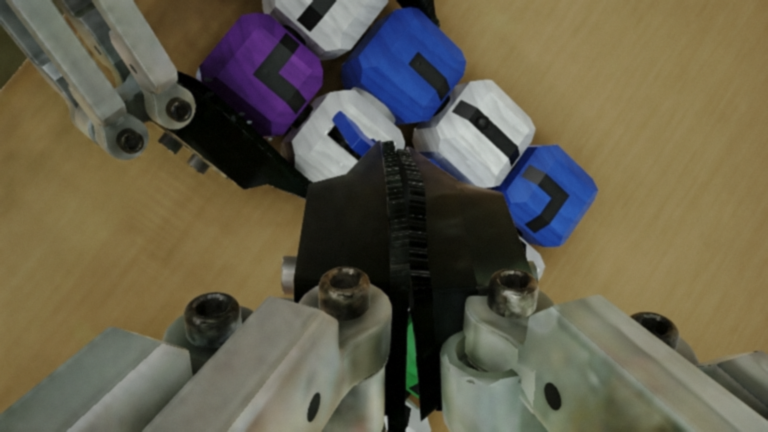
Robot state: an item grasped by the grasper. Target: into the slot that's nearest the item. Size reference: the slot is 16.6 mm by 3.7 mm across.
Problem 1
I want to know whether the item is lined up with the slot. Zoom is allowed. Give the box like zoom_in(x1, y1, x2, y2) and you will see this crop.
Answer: zoom_in(250, 60, 450, 260)
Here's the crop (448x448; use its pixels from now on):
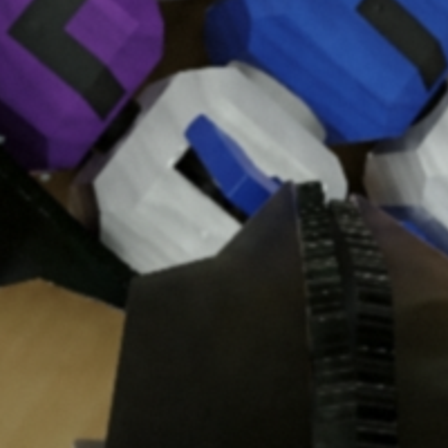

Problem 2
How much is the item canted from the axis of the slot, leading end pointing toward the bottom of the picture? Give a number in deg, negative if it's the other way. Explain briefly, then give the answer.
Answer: Leading end at [241, 161]
10 mm back along its center line: [265, 192]
If it were straight, that would be at [270, 157]
The difference has a component of 34.4 px toward the bottom of the picture
At about 10.13 px/mm, that's 34.4 / 10.13 = 3.4 mm
Its tail end leans asin(3.4 / 10) = 20° that way, so its leading end points toward the top of the picture
=> -20

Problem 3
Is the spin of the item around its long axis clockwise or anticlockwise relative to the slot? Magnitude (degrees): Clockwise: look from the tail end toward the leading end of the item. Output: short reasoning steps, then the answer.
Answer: Across its leading end, its midline runs from [234, 168] to [247, 153]
Matched to the slot, that would run from [234, 168] to [248, 154]
So it's rolled about 2° anticlockwise
=> 2° anticlockwise

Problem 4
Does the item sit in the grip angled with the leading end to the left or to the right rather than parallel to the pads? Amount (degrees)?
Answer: 15° left

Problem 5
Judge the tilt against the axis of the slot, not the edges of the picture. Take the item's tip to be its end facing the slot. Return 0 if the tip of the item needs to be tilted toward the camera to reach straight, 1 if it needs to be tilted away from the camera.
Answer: 0

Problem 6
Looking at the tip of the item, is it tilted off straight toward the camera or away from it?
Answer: Away

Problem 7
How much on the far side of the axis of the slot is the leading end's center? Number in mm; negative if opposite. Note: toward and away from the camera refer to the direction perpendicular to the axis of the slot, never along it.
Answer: -7.8

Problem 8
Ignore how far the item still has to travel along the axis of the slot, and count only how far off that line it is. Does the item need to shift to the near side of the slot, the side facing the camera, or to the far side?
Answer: far
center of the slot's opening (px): [232, 197]
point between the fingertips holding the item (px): [312, 221]
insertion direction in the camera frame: [-0.33, -0.09, 0.94]
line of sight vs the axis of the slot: 16°
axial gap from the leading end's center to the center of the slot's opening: 31.2 mm
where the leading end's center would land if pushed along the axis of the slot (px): [170, 170]
